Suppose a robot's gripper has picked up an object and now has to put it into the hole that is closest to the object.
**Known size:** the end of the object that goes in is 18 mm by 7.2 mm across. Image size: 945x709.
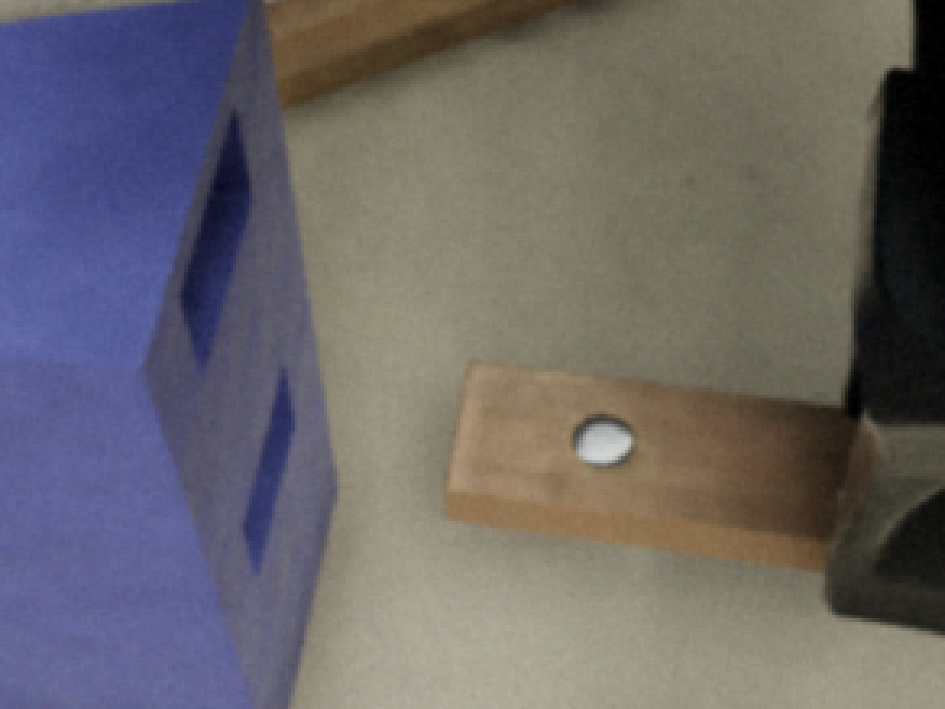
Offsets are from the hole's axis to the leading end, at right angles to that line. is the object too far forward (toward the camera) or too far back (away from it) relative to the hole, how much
too far forward, 5.3 mm
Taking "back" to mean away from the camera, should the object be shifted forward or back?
back
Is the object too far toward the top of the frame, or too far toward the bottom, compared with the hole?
Too far toward the top
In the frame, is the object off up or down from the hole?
up
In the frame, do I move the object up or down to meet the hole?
down
